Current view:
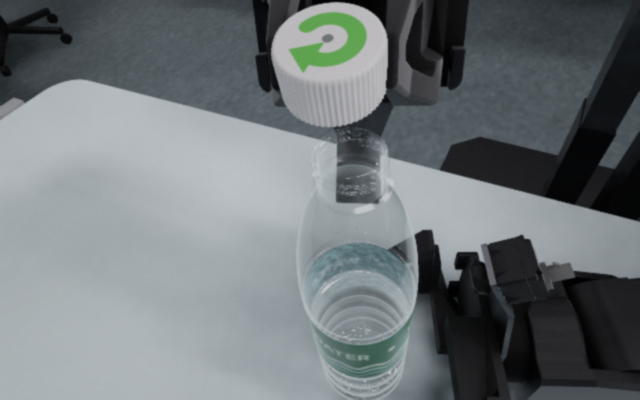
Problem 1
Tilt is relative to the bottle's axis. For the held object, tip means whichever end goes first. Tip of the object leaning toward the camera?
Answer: No

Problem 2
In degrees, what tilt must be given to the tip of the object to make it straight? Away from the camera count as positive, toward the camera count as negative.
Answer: -12°

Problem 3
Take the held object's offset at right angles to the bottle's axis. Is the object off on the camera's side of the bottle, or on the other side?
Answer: the camera's side

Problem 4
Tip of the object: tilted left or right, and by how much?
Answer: Right by 2°

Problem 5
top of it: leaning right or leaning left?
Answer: left

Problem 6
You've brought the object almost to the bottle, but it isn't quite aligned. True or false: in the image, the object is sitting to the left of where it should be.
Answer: True

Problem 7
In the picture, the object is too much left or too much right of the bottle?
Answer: Too much left
